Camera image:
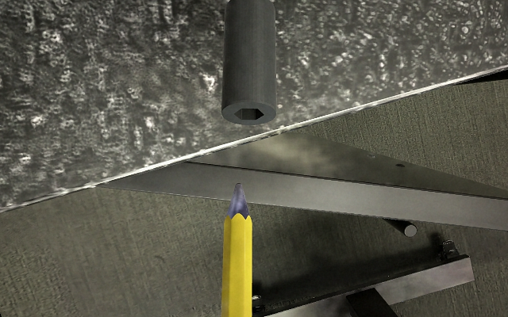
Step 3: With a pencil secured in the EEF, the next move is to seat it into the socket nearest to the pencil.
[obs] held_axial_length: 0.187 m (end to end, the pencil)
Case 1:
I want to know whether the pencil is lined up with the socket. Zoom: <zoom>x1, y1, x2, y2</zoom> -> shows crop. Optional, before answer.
<zoom>90, 20, 360, 290</zoom>
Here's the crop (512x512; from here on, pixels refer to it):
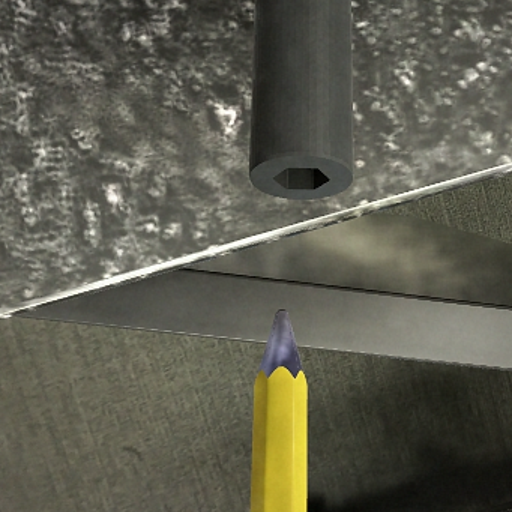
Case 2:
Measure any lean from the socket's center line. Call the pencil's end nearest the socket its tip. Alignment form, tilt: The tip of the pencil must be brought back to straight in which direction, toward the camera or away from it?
The tip must be brought back 7° toward the camera.
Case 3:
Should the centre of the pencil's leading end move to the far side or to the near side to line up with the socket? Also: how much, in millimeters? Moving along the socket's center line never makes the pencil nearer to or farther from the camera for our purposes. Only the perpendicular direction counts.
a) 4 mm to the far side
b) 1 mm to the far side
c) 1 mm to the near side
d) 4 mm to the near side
d
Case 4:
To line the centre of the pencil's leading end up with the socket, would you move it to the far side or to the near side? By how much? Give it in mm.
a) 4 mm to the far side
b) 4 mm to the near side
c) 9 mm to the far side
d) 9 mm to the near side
b
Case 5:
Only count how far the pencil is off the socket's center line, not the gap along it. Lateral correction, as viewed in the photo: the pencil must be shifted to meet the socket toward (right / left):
Right
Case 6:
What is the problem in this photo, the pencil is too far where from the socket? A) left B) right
A
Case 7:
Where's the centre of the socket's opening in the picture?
(301, 179)
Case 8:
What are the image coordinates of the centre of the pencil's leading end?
(282, 310)
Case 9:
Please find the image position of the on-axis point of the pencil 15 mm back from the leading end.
(280, 407)
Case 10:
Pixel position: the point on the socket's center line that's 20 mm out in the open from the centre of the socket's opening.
(300, 302)
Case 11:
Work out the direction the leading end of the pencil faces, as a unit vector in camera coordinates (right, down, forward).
[0.00, -0.90, 0.44]
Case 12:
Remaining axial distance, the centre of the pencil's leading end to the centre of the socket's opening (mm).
20 mm
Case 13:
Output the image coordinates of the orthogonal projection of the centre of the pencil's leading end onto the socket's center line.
(300, 304)
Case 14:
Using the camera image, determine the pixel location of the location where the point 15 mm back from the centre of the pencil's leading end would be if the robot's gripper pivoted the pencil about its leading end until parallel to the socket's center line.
(280, 410)
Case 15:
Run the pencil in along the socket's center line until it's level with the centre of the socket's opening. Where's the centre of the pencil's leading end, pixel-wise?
(284, 188)
